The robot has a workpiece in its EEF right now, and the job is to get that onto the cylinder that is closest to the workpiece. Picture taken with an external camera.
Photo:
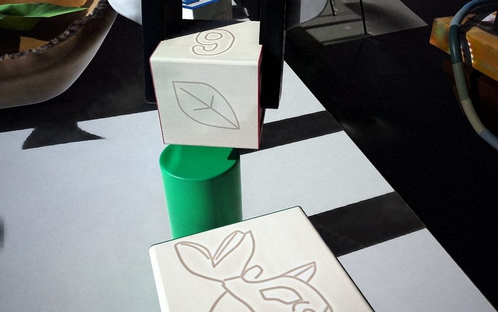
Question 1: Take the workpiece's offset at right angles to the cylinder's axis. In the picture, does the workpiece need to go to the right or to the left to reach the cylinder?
It needs to go to the left.
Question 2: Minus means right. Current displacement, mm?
-8 mm
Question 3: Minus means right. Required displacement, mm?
8 mm
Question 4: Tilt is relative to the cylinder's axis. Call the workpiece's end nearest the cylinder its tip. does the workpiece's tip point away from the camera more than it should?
yes
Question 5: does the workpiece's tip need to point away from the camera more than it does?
no
